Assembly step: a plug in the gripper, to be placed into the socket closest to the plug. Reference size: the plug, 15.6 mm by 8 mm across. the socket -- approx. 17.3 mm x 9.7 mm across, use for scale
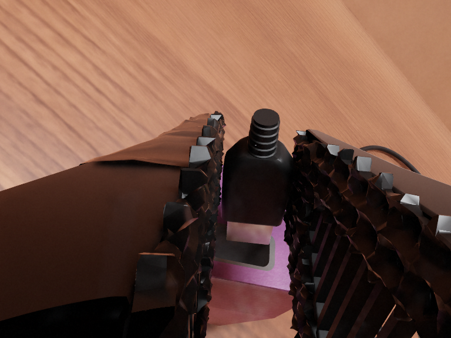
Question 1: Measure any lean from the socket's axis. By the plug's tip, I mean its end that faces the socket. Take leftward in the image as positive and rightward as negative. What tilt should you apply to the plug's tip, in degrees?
13°
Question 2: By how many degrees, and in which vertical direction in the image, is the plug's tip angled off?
8° down
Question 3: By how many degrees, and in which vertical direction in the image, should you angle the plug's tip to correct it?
8° up
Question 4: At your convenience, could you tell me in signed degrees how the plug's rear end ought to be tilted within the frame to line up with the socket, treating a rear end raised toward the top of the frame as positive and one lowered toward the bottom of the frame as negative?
-8°
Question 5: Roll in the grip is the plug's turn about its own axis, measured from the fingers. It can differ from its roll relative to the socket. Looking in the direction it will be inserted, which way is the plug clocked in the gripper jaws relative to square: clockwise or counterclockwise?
Clockwise
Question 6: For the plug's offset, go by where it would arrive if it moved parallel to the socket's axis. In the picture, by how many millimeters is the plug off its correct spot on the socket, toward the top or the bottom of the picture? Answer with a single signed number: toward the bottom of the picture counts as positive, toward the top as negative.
-1.5 mm
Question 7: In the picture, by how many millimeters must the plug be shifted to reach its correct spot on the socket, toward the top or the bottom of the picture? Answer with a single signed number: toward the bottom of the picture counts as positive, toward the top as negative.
+1.5 mm
